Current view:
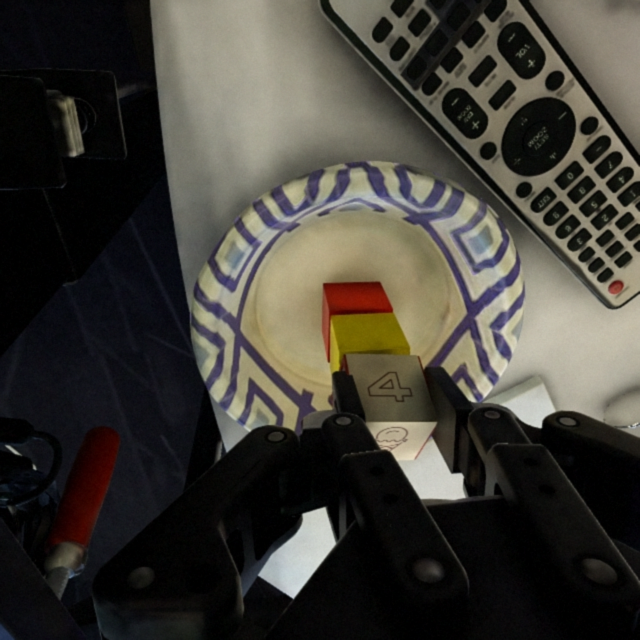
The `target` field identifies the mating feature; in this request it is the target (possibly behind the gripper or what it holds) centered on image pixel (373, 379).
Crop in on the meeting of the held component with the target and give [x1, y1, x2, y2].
[290, 290, 490, 490]
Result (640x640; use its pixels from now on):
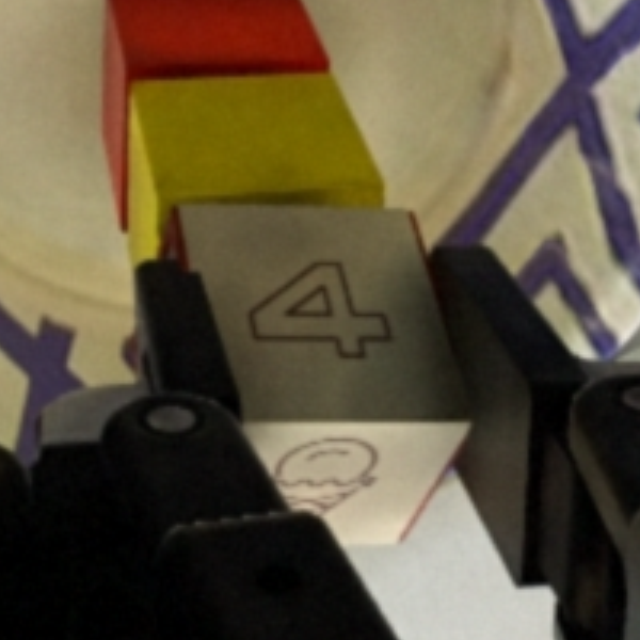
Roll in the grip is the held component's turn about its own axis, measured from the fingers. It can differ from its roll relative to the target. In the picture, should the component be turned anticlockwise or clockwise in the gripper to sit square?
anticlockwise
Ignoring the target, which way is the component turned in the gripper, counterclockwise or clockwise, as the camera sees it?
It's turned clockwise in the gripper.
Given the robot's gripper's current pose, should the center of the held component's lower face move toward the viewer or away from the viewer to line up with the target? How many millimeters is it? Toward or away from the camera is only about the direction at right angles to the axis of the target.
away, 6.2 mm
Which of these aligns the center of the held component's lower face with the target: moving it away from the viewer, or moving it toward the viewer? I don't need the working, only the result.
away
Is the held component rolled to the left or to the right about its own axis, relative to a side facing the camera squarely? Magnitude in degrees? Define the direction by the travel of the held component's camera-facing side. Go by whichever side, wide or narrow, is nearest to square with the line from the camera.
right, 21°
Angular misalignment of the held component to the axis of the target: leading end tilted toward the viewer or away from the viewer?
toward
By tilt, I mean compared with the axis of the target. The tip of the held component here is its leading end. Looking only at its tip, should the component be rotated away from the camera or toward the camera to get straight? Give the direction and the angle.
Away from the camera, 15°
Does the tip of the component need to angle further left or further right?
Further left
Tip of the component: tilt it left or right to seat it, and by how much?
Left by 4°
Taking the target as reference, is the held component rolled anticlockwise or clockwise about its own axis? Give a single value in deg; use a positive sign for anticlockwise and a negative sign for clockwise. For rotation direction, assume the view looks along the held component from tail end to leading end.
-8
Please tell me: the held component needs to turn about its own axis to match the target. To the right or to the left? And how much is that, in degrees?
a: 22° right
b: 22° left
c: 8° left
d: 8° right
c
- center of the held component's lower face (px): [265, 275]
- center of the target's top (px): [267, 285]
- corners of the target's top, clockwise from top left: [156, 198], [388, 184], [368, 363], [153, 379]
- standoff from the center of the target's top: 5.6 mm
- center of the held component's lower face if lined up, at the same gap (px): [275, 312]
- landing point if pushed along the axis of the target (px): [257, 248]
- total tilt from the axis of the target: 16°
